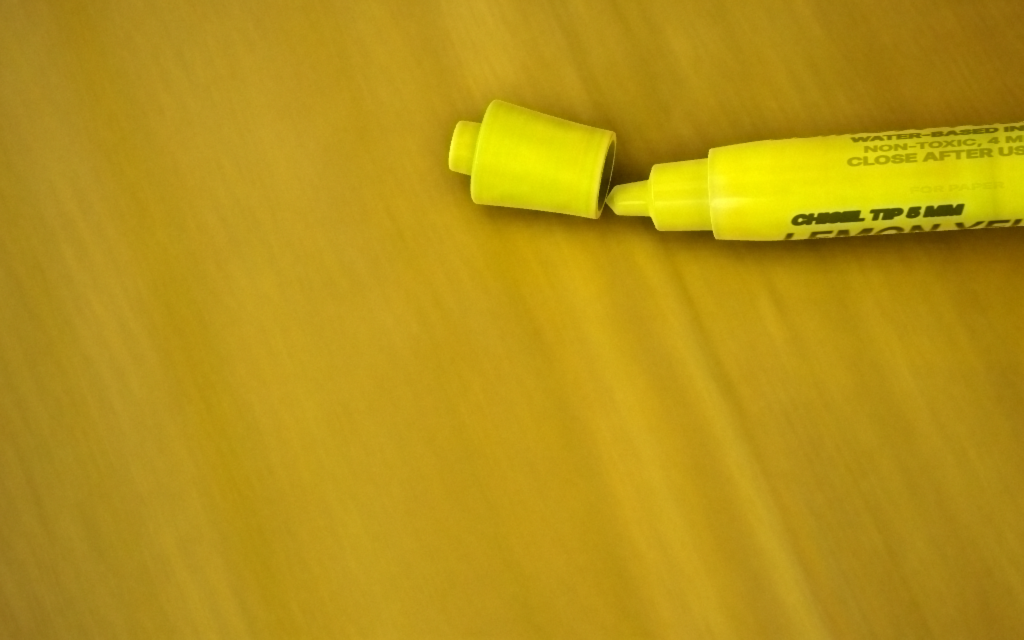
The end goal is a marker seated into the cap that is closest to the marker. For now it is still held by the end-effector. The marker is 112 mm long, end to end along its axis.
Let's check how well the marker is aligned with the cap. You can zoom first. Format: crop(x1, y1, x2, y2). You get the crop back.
crop(540, 100, 780, 340)
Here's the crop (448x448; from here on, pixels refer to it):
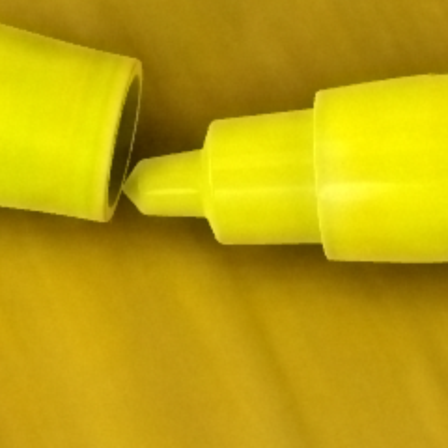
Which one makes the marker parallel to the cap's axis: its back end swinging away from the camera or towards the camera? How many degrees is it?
Away, 1°
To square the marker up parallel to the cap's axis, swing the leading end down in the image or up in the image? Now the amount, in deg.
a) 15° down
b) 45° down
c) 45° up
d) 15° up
d
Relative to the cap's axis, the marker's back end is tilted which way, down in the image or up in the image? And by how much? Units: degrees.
Up, 15°
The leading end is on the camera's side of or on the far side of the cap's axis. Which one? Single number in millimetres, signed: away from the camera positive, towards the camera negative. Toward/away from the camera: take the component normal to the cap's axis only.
-0.1
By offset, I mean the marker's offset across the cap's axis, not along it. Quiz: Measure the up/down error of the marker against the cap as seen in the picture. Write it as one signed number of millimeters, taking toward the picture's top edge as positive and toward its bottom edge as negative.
-4.4 mm
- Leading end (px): [121, 188]
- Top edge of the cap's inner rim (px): [137, 74]
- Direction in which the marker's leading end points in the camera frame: [-0.99, 0.06, 0.16]
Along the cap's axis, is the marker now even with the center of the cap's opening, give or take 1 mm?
Yes
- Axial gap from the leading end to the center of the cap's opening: 0.7 mm
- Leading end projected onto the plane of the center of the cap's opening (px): [114, 187]
